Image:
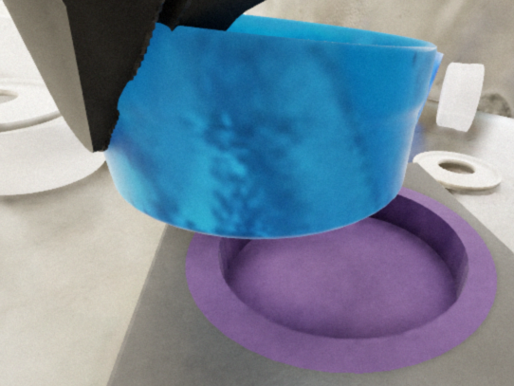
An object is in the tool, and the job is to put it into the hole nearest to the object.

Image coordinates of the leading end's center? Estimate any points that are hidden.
(274, 169)
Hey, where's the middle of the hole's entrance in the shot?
(347, 237)
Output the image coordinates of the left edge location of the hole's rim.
(221, 236)
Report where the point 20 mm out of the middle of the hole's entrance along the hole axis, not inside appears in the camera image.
(354, 164)
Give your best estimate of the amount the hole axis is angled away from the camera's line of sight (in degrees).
54.4°
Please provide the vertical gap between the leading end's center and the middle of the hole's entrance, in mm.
17.5 mm
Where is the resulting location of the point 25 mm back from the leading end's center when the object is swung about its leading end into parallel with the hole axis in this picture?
(268, 42)
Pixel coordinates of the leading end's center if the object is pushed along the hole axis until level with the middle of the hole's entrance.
(277, 234)
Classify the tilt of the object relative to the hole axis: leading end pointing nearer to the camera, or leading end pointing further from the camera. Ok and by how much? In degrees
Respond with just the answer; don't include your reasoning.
further, 0.2°
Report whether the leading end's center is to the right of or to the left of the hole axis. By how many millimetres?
left, 17.5 mm
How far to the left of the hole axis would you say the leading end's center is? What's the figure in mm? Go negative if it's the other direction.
17.5
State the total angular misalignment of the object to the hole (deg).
0.5°
